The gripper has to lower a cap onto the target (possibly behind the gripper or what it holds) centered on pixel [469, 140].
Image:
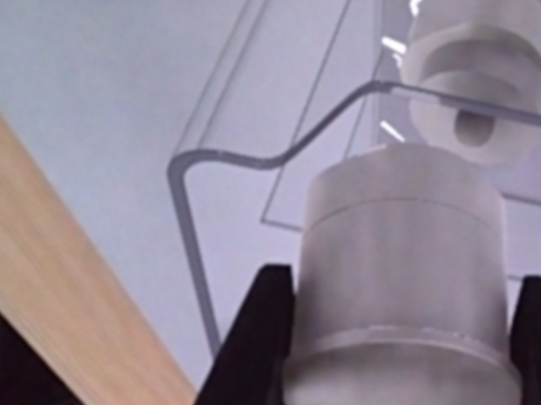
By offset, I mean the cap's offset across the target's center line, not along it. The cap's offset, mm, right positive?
-5.6 mm

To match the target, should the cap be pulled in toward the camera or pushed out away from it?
Pushed out

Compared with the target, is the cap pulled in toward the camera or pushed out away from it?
Pulled in

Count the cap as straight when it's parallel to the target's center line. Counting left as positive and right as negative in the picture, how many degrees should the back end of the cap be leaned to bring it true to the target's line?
12.0°

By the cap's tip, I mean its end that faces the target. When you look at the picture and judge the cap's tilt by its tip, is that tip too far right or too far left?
The tip is too far left.
